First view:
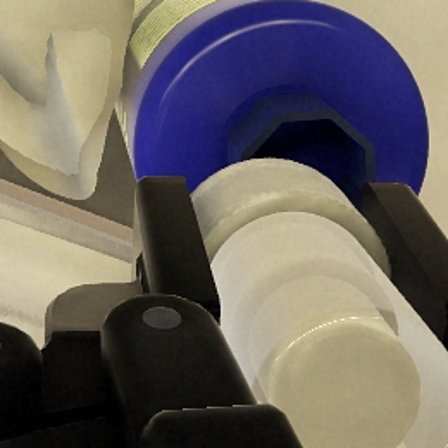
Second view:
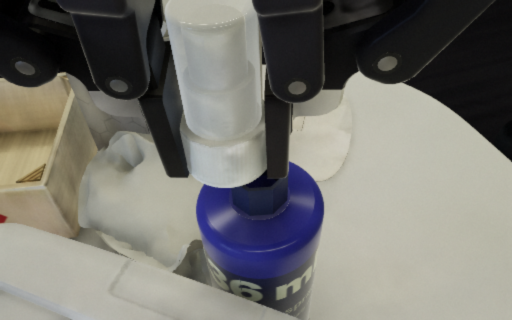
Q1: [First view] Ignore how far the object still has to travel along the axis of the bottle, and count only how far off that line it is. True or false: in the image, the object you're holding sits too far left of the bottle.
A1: True
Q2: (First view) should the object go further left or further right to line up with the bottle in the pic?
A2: further right
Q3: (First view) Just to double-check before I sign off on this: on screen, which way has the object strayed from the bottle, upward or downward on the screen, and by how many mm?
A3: Downward, 7 mm
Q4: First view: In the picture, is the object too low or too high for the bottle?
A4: It's too low in the picture.
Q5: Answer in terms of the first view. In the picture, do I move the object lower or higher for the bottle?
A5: Move it higher in the picture.
